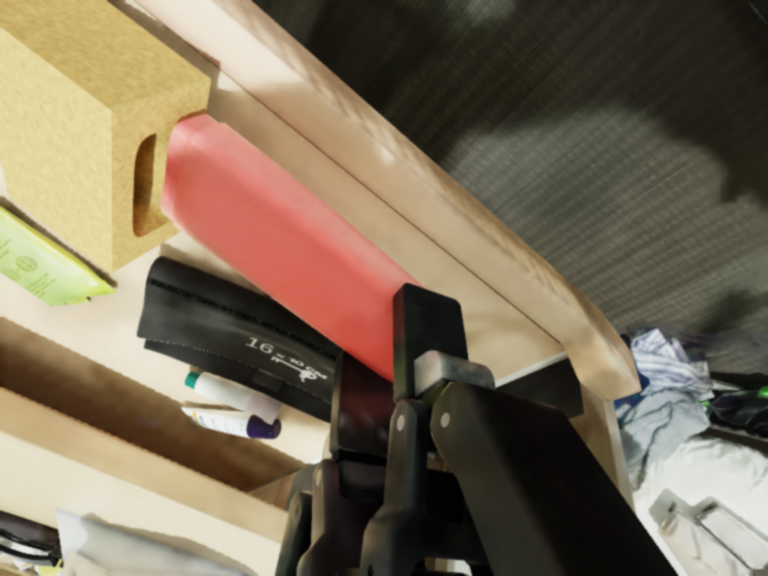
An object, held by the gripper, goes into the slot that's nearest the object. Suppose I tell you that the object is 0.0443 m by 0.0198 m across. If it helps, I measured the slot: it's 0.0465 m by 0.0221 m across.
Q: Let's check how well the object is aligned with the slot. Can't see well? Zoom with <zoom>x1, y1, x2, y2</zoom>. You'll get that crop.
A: <zoom>50, 0, 420, 370</zoom>
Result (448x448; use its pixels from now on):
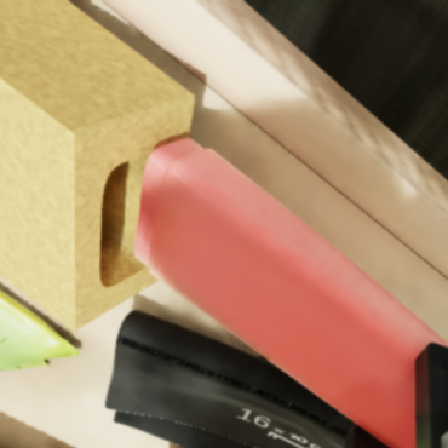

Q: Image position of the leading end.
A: x=162, y=201

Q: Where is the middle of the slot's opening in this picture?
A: x=132, y=223

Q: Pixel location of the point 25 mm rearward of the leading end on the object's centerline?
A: x=229, y=253

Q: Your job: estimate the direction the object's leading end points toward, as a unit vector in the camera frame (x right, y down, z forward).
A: [-0.79, -0.61, 0.01]

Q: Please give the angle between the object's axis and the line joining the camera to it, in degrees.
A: 61

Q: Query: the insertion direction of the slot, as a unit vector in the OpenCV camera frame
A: [-0.80, -0.60, 0.02]

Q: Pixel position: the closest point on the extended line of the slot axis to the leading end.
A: x=138, y=228

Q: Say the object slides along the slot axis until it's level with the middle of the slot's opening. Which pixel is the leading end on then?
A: x=156, y=197

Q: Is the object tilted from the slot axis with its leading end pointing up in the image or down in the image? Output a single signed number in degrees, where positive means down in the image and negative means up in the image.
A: -1

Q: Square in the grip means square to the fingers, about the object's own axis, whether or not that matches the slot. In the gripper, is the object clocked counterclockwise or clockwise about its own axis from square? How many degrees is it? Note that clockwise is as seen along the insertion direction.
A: 1° counterclockwise

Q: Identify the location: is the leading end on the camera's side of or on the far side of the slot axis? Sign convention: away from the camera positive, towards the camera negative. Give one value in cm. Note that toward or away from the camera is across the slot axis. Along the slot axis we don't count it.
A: 0.1
